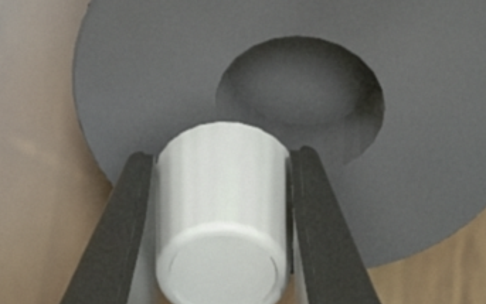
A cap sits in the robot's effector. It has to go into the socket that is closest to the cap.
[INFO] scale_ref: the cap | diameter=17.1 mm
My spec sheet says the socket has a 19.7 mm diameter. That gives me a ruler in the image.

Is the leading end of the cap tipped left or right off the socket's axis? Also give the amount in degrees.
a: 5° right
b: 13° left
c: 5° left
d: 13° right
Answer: c
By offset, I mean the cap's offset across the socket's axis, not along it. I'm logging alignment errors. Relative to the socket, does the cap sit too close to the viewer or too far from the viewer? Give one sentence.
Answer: It sits too far from the viewer.
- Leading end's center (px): (225, 176)
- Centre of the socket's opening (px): (299, 108)
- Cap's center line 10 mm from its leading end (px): (224, 232)
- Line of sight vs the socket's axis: 35°
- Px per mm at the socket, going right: 8.6
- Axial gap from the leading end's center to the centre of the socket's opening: 2.0 mm
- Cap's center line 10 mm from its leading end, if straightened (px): (216, 231)
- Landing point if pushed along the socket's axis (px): (227, 166)
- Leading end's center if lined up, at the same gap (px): (298, 117)
